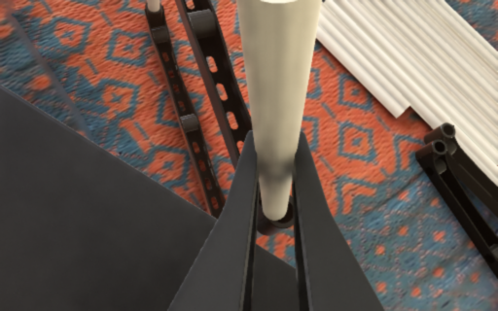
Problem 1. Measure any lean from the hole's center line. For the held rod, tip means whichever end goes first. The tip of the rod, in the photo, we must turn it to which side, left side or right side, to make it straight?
left
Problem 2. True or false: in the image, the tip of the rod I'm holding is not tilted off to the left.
True
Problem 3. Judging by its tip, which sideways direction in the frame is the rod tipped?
Right
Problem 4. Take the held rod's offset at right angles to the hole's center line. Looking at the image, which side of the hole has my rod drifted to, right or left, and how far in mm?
Left, 5.6 mm
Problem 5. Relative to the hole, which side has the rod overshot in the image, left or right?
Left
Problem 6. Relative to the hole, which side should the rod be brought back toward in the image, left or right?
Right
